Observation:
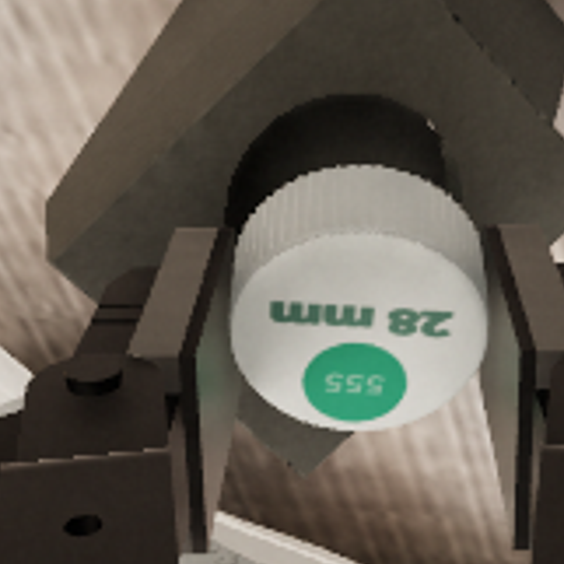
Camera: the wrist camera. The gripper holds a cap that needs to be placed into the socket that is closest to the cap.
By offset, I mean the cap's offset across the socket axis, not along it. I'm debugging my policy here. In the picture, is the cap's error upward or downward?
Downward
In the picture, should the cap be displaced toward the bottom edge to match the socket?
No
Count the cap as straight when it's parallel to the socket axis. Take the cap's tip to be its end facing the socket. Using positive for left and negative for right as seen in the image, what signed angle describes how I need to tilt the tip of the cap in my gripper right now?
12°
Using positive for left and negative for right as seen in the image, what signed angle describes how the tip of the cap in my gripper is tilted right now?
-12°
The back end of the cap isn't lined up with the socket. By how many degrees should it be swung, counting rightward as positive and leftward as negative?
+12°
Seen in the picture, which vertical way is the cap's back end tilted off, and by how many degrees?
Down, 14°
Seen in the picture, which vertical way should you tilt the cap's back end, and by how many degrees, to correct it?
Up, 14°
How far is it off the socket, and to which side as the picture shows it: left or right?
2 mm to the left
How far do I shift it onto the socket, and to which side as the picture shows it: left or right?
2 mm to the right
